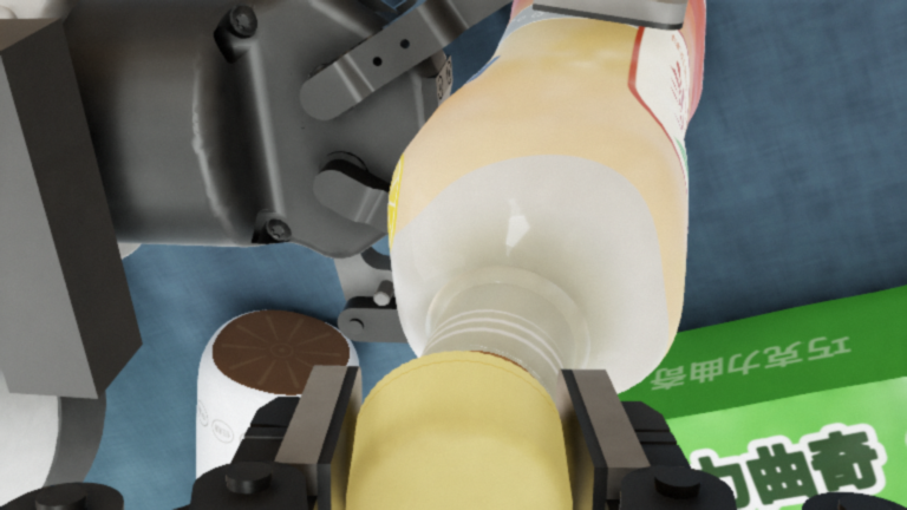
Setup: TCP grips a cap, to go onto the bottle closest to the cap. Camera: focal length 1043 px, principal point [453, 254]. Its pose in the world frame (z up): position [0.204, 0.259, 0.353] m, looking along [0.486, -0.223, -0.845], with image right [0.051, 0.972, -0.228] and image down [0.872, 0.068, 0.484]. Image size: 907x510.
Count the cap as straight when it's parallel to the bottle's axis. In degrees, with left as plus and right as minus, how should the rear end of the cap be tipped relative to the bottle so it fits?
+11°
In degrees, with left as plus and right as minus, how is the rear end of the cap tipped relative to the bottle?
-11°
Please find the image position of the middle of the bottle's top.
[482, 408]
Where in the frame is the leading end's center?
[458, 439]
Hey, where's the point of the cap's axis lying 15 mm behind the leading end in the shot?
[458, 504]
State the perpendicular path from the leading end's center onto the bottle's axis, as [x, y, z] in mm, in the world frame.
[7.5, -0.3, 0.0]
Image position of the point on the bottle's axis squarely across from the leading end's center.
[458, 478]
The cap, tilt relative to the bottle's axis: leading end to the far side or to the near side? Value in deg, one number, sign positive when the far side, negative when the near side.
+8
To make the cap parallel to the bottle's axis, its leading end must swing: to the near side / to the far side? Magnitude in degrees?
Near side, 8°
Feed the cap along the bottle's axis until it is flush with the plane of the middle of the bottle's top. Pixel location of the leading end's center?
[482, 371]
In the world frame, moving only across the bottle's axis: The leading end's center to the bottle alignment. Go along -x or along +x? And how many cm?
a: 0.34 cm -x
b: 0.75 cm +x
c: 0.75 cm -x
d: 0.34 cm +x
b
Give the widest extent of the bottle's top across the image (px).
156 px
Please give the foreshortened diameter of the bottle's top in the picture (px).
121 px
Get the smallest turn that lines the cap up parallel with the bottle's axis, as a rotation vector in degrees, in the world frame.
[13, 4, 0]
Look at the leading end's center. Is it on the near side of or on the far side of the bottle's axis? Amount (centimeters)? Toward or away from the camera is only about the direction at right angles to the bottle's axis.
Near side, 0.72 cm
